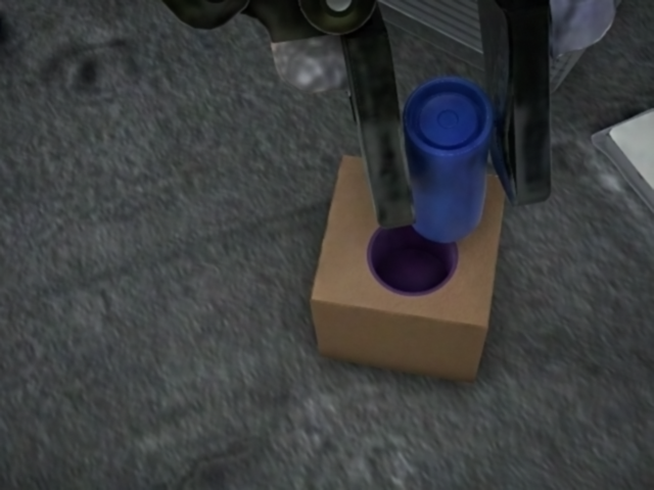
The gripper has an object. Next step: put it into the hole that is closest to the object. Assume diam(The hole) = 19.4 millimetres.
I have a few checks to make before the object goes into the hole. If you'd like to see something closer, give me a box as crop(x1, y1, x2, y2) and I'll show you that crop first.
crop(250, 0, 630, 380)
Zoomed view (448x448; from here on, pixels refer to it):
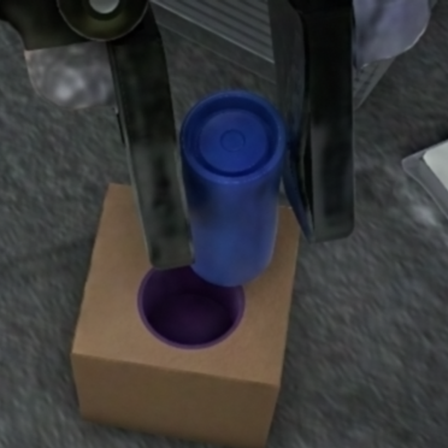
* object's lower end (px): (228,245)
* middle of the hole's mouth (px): (191,300)
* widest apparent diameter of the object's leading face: 89 px
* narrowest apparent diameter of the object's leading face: 82 px
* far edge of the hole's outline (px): (194,257)
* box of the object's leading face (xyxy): [184, 204, 273, 286]
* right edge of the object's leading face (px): (273,247)
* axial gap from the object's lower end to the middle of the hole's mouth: 14 mm
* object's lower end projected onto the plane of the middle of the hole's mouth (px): (225,279)
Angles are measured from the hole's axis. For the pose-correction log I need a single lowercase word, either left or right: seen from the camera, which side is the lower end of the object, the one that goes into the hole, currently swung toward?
right
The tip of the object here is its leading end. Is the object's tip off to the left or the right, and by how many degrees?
The right, 2°
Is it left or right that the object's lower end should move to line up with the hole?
left
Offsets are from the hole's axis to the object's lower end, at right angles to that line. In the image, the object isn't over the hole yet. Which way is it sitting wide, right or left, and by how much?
Right, 6 mm
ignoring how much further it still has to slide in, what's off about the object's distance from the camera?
it's too far
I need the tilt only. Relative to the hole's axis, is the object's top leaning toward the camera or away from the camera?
toward
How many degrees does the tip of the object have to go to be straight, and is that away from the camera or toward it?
8°, toward the camera
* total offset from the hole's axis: 8 mm
